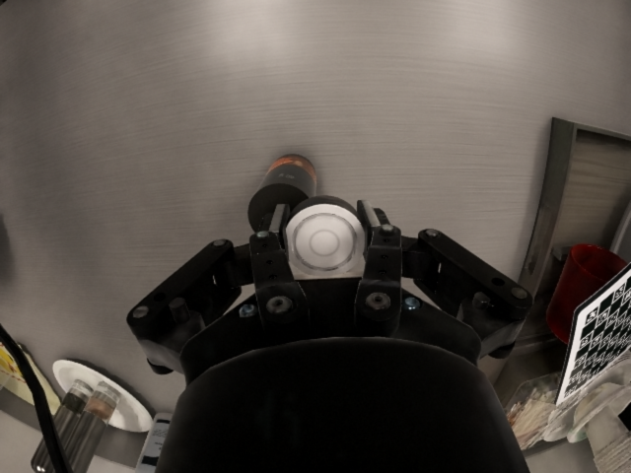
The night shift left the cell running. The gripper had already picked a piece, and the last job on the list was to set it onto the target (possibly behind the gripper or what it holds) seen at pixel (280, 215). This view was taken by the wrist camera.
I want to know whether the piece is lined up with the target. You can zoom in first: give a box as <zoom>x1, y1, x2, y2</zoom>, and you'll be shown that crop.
<zoom>190, 80, 480, 370</zoom>
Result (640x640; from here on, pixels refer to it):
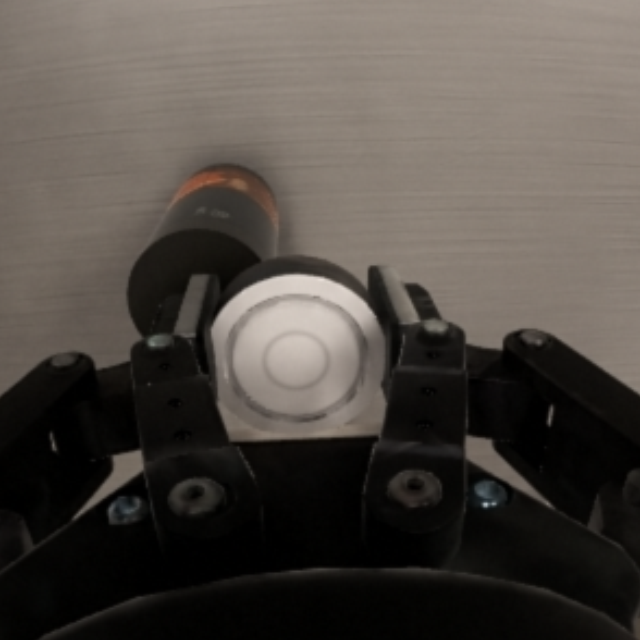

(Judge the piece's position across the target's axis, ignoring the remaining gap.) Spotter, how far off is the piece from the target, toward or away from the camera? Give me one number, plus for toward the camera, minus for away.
+4.1 mm

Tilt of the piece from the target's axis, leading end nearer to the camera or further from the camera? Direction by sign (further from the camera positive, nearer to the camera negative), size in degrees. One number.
0

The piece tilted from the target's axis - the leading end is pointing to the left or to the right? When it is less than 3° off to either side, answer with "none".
none
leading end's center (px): [295, 335]
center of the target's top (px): [200, 300]
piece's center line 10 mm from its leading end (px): [296, 355]
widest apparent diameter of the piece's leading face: 170 px
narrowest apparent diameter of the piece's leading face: 152 px
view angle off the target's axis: 24°
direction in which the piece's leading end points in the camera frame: [0.02, -0.46, 0.89]
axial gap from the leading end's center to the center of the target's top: 22.6 mm
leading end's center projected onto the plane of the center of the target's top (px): [294, 298]
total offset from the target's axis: 25.4 mm
